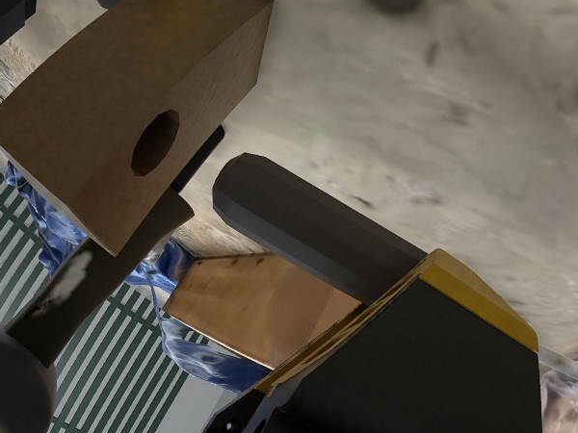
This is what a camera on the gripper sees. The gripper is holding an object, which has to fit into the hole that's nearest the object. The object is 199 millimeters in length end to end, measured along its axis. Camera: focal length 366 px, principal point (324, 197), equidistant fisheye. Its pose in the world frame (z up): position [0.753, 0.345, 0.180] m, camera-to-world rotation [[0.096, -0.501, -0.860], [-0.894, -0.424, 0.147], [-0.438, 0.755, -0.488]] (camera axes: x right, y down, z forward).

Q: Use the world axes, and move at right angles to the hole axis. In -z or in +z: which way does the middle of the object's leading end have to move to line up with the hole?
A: +z
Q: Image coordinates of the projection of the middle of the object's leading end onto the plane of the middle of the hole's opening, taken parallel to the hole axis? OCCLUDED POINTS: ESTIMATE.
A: (158, 135)
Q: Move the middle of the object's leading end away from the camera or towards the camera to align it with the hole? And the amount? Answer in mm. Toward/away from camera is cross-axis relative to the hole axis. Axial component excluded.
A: 2.2 mm away
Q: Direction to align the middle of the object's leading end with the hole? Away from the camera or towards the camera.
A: Away
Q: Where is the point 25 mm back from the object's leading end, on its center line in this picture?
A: (292, 217)
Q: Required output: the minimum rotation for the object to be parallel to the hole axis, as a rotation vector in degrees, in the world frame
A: [-1, 0, 0]
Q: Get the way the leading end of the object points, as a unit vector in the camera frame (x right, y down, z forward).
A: [-0.86, -0.50, -0.03]
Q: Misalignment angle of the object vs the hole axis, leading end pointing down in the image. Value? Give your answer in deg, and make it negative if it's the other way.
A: 1
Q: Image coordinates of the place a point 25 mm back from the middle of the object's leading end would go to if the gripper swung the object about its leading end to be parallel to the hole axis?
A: (291, 218)
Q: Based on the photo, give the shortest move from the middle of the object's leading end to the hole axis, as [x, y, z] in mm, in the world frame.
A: [-3.0, 0.6, 1.5]
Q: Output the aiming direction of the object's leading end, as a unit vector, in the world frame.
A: [0.20, 0.98, 0.01]
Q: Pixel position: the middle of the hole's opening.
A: (156, 143)
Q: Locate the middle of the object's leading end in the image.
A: (222, 175)
